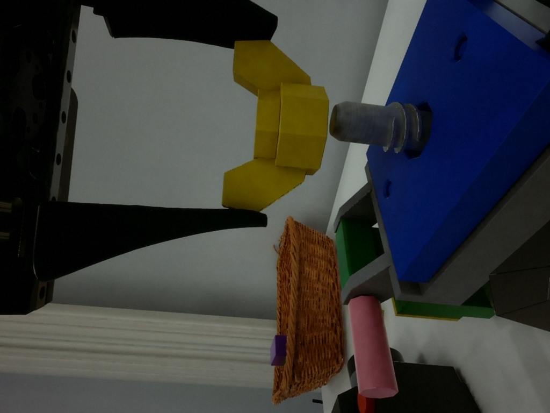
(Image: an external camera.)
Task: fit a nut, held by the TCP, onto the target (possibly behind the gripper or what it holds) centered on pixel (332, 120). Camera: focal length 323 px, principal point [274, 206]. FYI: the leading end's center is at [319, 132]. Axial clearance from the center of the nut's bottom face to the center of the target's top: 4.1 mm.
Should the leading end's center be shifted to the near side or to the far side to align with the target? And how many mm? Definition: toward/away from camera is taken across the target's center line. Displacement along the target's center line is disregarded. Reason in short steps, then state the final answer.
Leading end at [319, 132], target at [332, 120]
Gap along the axis ≈ 4.1 mm
Pushed straight on, it lands at [328, 134]
Its miss has a component of 1.5 px to the far side
Scale that way ≈ 0.47 px/mm
Offset = 1.5 / 0.47 = 3.2 mm
Answer: 3.2 mm to the near side
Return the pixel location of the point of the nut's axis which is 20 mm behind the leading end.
[272, 128]
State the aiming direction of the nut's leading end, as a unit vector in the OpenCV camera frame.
[0.99, 0.07, 0.07]
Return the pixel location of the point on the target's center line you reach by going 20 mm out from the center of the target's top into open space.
[284, 114]
